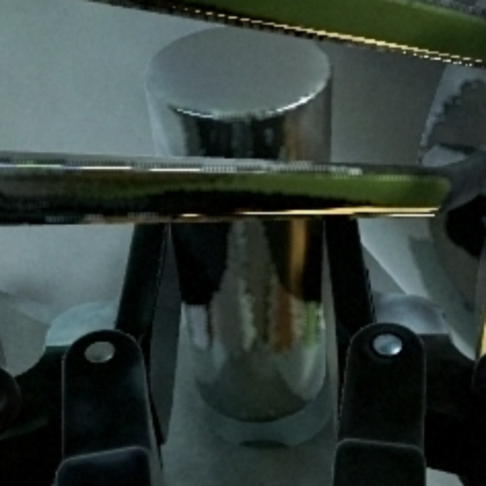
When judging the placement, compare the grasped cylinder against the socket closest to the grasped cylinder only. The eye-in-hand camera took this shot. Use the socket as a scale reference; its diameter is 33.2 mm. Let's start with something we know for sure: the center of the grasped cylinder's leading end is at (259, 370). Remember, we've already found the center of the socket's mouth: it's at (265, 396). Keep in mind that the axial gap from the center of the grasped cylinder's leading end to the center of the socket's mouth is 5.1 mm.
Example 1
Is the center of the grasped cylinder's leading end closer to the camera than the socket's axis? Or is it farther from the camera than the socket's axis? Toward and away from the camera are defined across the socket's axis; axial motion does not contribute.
farther

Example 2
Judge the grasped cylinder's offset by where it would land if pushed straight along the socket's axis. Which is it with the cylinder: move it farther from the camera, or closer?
Move it closer to the camera, 3.8 mm.

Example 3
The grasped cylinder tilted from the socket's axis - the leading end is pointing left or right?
right

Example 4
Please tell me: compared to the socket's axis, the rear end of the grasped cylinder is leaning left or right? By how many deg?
left, 4 deg

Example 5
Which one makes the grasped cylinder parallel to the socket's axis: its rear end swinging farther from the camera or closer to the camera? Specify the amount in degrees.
farther, 7 deg

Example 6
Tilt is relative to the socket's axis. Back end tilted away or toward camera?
toward

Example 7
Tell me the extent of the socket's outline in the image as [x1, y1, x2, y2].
[197, 350, 333, 449]

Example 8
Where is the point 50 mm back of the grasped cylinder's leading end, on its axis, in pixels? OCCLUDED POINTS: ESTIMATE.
(248, 210)

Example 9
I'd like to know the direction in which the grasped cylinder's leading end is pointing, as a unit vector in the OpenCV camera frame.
[0.03, 0.71, 0.70]

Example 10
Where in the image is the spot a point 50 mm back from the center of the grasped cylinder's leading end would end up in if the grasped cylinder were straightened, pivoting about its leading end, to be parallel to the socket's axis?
(265, 192)

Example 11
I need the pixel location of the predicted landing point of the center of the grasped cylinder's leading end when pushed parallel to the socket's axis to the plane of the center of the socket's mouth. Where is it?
(258, 384)
